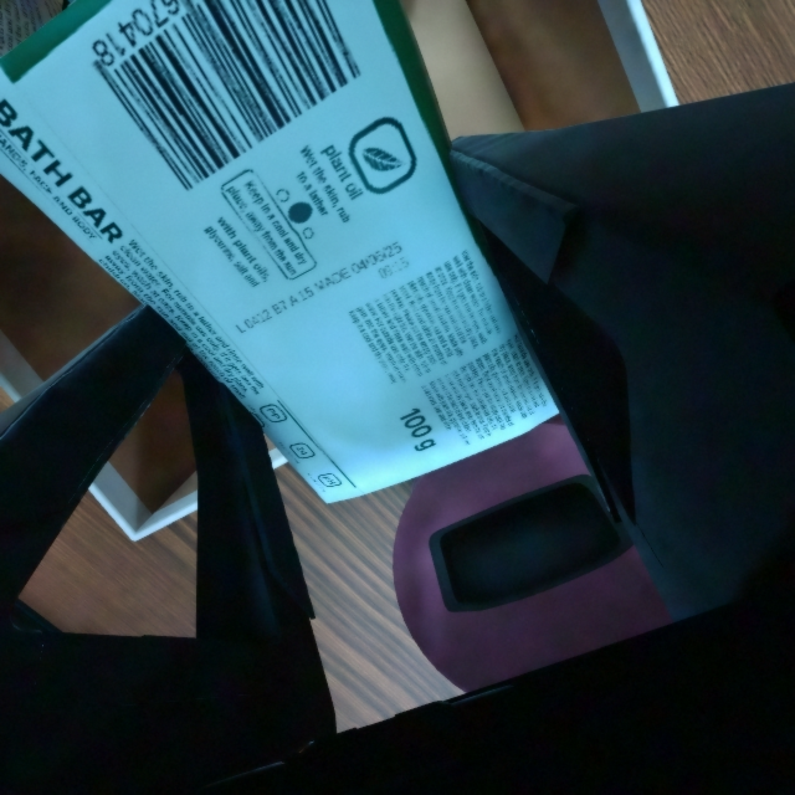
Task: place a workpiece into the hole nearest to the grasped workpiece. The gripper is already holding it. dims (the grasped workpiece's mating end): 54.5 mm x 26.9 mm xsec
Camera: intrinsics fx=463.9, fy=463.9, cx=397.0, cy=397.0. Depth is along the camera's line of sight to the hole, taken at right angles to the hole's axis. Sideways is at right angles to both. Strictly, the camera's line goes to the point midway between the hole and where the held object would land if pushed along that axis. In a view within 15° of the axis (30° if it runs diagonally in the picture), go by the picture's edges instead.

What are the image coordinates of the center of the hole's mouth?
(523, 542)
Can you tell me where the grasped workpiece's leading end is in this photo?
(432, 433)
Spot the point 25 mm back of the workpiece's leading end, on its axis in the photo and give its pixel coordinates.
(381, 351)
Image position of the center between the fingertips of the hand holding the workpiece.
(322, 240)
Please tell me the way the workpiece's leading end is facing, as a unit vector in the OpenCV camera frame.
[0.45, 0.70, 0.56]
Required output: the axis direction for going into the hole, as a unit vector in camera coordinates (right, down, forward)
[0.39, 0.58, 0.72]
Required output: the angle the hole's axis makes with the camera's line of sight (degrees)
22.0
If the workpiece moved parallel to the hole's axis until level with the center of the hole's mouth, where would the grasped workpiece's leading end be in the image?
(505, 546)
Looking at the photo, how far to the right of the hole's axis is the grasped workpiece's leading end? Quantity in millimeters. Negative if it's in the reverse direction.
-6
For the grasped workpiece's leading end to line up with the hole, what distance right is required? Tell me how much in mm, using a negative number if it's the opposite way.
+6
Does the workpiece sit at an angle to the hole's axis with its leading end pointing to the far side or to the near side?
near side
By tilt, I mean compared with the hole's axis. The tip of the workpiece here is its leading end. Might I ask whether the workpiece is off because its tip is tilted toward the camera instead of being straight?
Yes
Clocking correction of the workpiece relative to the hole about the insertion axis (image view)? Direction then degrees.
CCW 3.6 deg
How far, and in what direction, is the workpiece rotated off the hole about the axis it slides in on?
3.6 degrees clockwise
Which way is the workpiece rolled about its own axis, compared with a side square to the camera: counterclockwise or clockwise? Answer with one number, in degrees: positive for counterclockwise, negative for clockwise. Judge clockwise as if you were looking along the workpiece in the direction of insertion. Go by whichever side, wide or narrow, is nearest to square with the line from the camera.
-13.6
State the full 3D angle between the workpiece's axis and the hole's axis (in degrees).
12.0
